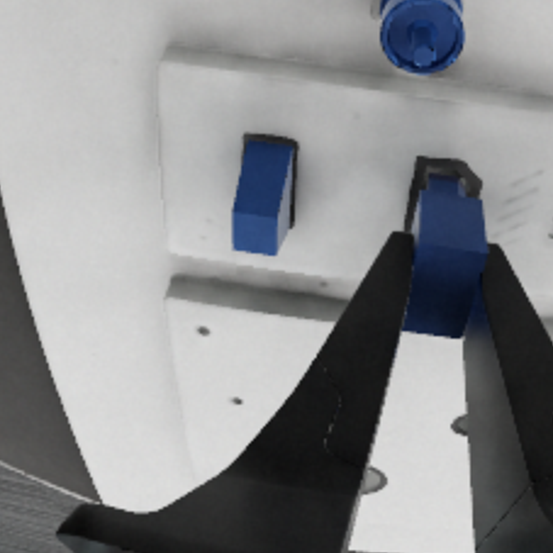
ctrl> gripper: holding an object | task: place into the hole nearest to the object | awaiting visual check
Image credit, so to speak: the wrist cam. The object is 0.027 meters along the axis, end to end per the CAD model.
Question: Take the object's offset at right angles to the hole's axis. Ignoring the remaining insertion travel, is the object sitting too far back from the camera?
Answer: No.
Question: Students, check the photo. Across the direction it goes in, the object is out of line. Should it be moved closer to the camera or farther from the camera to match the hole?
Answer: Farther
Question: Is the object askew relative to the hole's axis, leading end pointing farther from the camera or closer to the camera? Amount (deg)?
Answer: 3° farther
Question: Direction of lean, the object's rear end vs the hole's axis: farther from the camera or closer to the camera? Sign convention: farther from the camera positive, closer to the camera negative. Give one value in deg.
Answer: -3
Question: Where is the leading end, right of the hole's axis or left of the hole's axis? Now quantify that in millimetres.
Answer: 0.6 mm left
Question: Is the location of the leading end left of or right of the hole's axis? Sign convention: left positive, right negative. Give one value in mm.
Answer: +0.6
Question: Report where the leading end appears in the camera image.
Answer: [440, 209]
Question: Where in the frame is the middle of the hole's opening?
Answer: [442, 204]
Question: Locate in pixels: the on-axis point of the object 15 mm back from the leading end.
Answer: [440, 253]
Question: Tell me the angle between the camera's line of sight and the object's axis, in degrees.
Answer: 34
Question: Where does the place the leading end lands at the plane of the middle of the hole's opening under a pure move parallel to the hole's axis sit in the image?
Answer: [439, 198]
